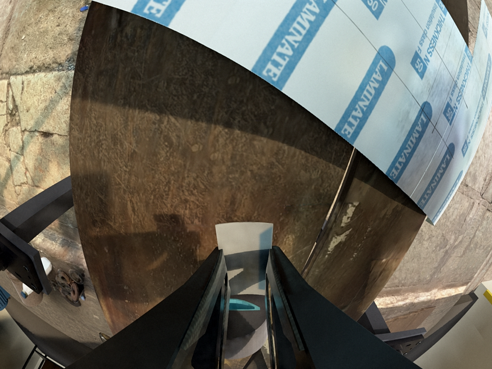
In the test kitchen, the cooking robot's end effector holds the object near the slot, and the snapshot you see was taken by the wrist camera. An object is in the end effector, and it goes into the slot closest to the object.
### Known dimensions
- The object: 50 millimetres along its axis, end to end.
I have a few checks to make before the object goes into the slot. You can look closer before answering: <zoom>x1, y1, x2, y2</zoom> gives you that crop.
<zoom>160, 180, 320, 340</zoom>
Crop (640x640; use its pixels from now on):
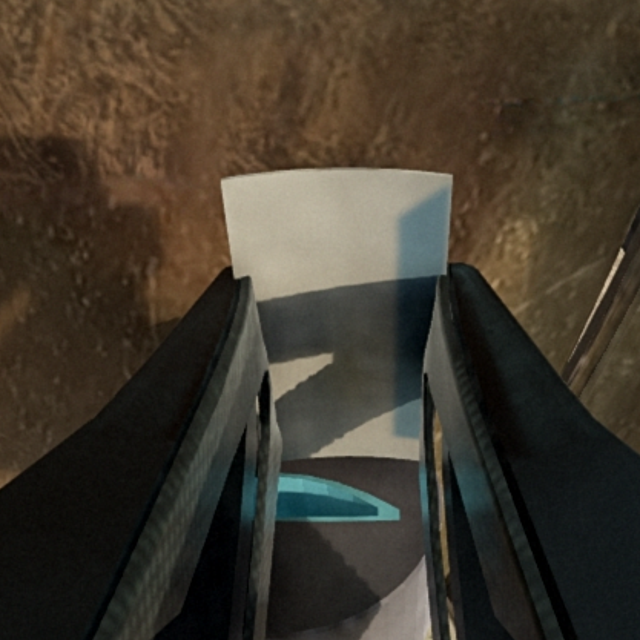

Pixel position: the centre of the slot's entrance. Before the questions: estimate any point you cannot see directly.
(275, 496)

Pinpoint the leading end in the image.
(347, 459)

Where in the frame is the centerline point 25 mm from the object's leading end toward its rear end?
(342, 342)

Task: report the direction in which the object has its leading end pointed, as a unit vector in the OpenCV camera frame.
[0.02, 0.89, 0.46]

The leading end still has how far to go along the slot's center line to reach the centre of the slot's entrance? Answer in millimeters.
4.6 mm

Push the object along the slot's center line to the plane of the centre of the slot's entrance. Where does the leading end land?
(348, 479)

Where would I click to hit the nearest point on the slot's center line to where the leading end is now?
(273, 476)

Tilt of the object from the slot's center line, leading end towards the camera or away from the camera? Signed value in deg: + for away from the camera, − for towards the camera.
6

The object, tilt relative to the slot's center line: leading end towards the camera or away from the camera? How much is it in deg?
6° away

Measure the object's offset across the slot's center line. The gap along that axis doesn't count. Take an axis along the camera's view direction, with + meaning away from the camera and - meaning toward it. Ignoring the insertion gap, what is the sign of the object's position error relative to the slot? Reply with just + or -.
+

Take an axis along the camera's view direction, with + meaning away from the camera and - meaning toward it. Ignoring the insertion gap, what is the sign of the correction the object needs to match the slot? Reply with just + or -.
-

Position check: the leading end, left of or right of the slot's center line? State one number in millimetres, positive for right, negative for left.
10.1
